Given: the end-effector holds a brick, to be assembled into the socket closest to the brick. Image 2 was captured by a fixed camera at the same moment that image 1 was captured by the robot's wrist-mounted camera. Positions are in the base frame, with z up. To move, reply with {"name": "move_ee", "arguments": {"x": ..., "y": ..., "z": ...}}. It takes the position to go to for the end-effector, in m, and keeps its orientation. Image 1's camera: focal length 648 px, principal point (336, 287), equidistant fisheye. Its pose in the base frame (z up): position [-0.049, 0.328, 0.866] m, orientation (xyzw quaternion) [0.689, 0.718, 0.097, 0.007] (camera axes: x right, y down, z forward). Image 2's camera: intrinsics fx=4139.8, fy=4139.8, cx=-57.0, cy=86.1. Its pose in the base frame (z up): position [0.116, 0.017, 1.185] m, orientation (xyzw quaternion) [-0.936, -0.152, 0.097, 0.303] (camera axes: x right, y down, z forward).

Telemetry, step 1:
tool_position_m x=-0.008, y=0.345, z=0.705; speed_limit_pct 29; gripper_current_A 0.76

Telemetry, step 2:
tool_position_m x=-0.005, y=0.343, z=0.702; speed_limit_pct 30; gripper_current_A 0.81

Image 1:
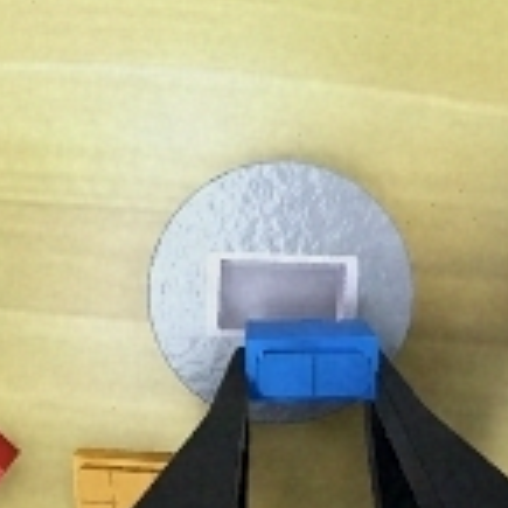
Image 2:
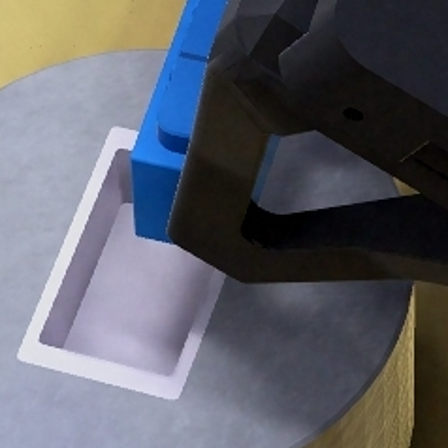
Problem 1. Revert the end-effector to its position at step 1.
{"name": "move_ee", "arguments": {"x": -0.008, "y": 0.345, "z": 0.705}}

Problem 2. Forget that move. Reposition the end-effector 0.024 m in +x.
{"name": "move_ee", "arguments": {"x": 0.019, "y": 0.343, "z": 0.702}}
